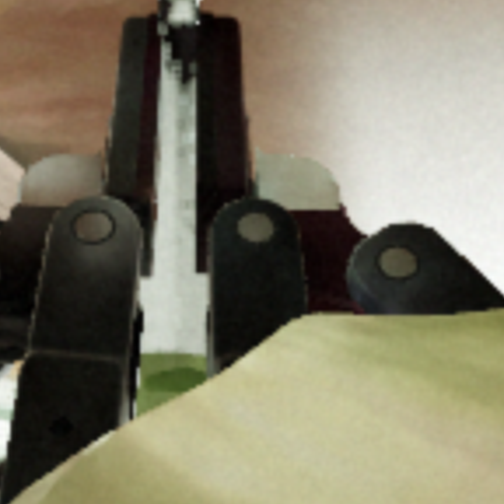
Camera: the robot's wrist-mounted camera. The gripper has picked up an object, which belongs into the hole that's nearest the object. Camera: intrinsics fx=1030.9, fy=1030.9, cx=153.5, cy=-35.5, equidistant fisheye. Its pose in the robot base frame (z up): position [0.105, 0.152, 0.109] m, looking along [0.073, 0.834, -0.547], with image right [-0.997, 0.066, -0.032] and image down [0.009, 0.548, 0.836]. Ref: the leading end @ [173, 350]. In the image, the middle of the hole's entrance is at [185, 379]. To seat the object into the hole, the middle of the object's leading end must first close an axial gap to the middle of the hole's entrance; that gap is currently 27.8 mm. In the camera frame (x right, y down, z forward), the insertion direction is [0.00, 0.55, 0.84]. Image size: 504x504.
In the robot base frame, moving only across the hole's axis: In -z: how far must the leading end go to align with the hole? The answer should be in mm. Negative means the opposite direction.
-1.9
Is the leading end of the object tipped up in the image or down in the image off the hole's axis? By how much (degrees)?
down, 14°
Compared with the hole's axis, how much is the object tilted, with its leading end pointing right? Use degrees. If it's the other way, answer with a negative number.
1
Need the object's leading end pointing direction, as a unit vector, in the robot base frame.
[0.04, 0.97, 0.25]
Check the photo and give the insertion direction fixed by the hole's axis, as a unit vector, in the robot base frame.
[0.07, 1.00, 0.00]
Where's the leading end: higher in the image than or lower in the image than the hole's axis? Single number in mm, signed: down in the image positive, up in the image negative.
-2.1
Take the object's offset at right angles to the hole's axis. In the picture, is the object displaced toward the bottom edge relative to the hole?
No
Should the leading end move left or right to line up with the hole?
right
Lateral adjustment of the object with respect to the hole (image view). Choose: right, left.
Right
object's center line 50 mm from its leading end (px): [174, 241]
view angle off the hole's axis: 10°
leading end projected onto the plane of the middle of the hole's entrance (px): [171, 371]
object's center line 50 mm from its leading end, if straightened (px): [178, 298]
